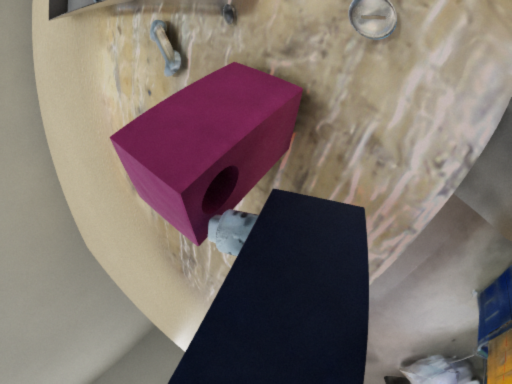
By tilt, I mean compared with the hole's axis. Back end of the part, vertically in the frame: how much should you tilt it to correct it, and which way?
21.2°, down

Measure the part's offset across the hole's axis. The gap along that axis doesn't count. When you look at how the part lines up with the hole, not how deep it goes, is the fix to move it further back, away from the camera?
No

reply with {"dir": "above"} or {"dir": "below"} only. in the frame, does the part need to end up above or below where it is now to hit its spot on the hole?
{"dir": "above"}
